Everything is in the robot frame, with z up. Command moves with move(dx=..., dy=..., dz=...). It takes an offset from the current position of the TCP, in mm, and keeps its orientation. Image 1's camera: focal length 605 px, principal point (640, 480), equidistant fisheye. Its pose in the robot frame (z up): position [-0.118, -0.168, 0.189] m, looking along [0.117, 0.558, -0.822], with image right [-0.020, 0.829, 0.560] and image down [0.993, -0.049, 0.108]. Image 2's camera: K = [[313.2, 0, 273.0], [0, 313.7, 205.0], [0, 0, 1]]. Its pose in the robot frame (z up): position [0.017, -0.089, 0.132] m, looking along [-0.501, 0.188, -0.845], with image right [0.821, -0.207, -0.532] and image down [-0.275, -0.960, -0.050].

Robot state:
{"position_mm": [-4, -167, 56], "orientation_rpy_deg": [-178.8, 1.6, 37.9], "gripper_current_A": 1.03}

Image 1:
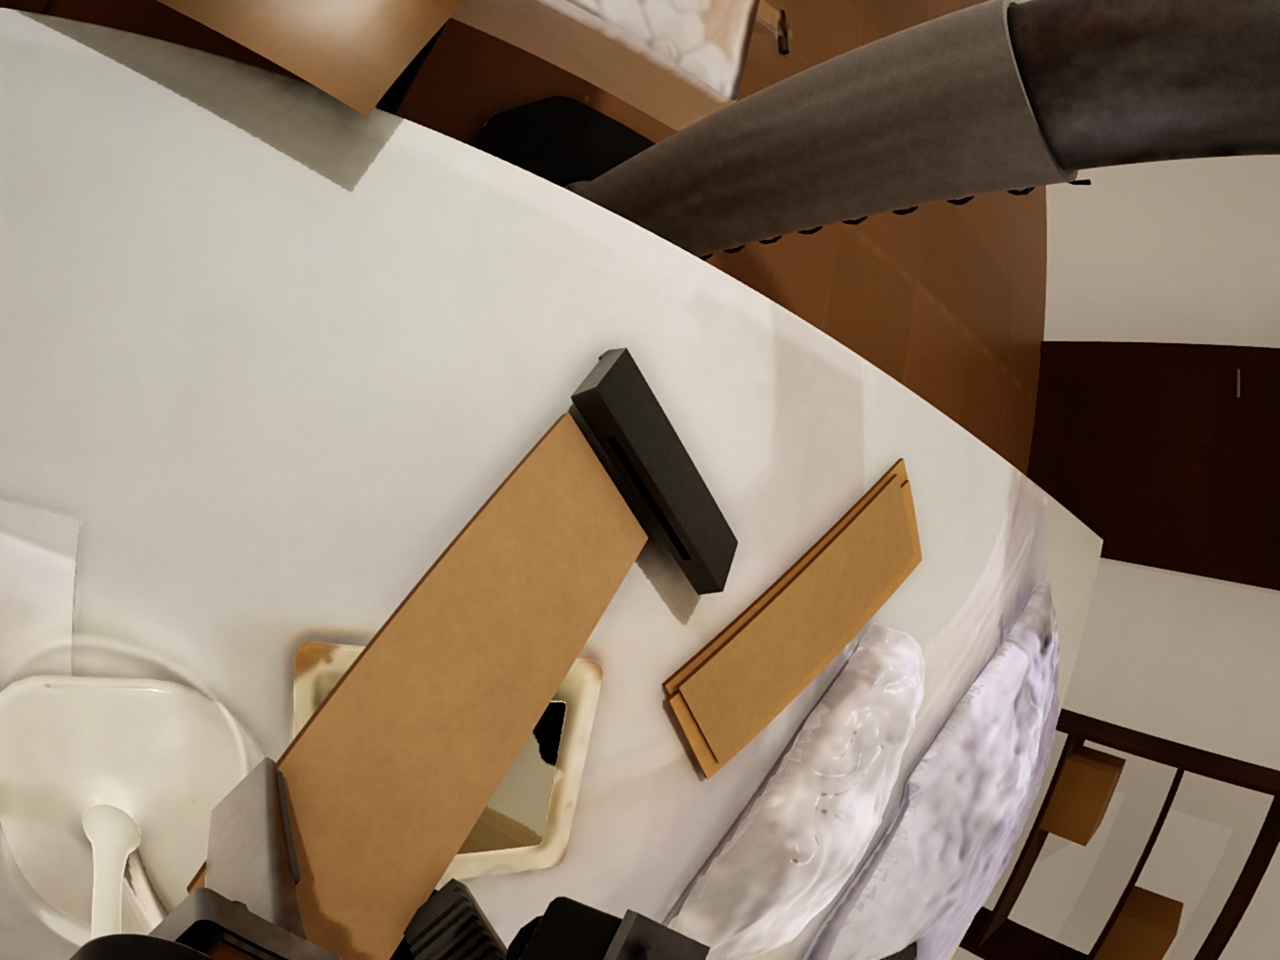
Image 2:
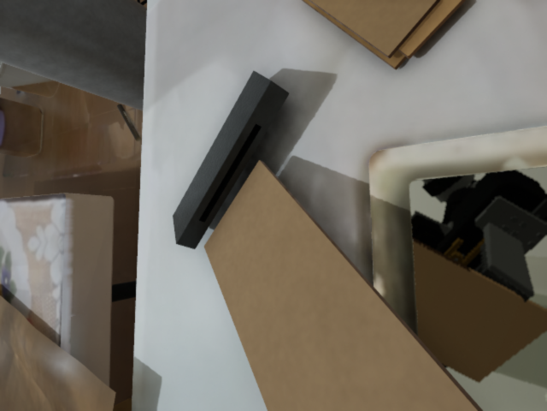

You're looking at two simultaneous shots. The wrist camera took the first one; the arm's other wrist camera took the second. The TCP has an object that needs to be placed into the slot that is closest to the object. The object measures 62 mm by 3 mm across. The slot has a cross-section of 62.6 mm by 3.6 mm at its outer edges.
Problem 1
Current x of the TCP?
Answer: -4
